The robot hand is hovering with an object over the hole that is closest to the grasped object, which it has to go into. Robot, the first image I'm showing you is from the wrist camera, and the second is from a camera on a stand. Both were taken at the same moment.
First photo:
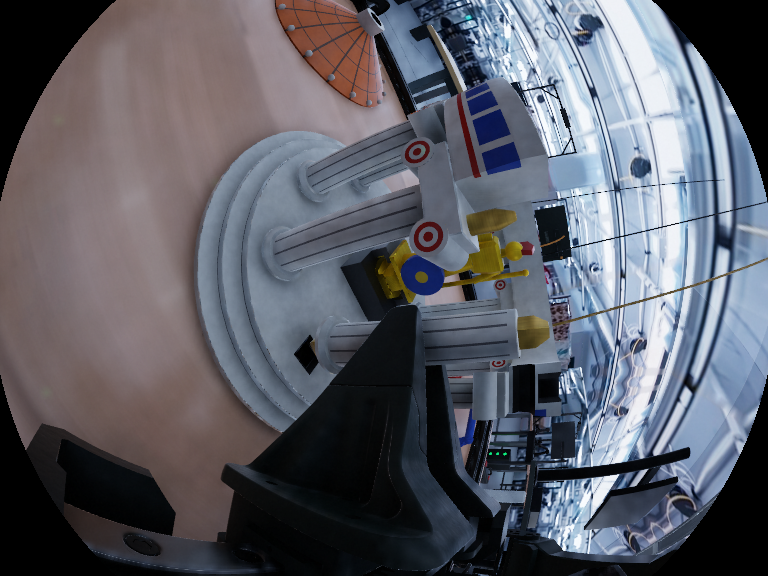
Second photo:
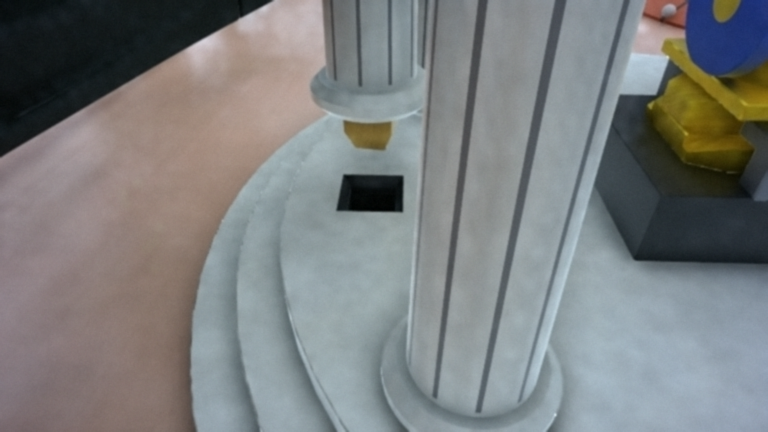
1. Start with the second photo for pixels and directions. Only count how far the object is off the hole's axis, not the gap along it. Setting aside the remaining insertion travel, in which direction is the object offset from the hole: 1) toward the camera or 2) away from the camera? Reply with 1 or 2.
2
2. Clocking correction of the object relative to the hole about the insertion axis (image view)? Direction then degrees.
CCW 9 deg
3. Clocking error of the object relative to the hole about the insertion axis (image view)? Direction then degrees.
CW 9 deg
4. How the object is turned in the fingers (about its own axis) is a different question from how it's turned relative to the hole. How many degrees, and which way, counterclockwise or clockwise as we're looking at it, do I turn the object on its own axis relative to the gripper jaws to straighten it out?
29 degrees counterclockwise
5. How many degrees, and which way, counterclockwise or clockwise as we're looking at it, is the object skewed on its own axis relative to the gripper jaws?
29 degrees clockwise
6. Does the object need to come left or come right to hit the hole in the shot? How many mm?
Left, 0.7 mm
